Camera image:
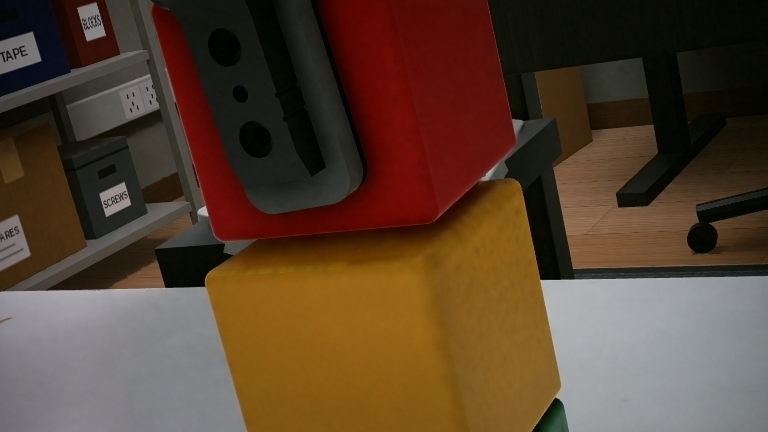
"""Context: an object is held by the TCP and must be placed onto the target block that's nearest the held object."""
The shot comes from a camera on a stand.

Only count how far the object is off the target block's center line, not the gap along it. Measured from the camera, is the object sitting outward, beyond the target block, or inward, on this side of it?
Outward

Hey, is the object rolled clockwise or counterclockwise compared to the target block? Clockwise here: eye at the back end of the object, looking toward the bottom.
Counterclockwise

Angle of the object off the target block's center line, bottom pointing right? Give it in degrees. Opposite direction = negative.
0

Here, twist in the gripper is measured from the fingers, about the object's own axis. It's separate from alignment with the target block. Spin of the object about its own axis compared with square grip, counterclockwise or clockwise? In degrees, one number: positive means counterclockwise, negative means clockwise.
+2

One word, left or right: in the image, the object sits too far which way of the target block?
right

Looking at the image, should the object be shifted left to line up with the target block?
Yes
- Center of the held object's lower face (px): [372, 195]
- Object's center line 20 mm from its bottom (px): [348, 98]
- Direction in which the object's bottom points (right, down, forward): [0.23, 0.94, 0.26]
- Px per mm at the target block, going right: 5.2
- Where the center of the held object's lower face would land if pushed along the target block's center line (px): [374, 206]
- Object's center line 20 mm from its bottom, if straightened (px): [349, 98]
